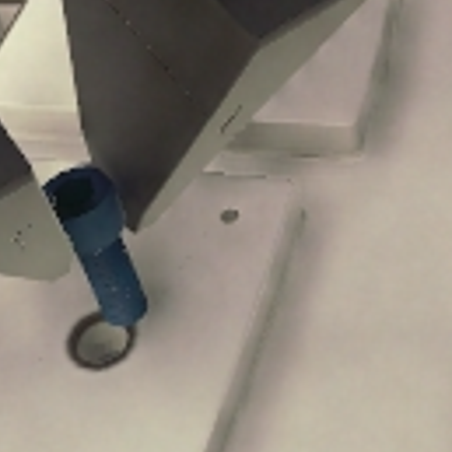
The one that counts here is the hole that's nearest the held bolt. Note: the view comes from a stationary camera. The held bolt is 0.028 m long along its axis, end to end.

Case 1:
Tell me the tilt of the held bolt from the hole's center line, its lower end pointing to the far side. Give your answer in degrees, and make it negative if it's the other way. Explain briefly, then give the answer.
If it were straight, the held bolt would be seen about 41° from end-on
It's seen about 46° from end-on
Its upper end leans 46 - 41 = 5° to the far side, so its lower end points to the near side
So: -5
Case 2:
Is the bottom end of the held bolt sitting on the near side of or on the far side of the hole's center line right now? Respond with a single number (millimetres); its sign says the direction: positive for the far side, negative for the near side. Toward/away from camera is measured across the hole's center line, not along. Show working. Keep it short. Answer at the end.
Lower end at (125, 310), hole at (101, 339)
Gap along the axis ≈ 1.2 mm
Pushed straight in, it lands at (127, 314)
Its miss has a component of 14.1 px to the far side
Scale that way ≈ 4.49 px/mm
Offset = 14.1 / 4.49 = 3.1 mm
So: 3.1
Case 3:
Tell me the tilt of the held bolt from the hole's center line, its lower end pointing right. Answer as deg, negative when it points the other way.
2
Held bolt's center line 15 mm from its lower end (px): (99, 249)
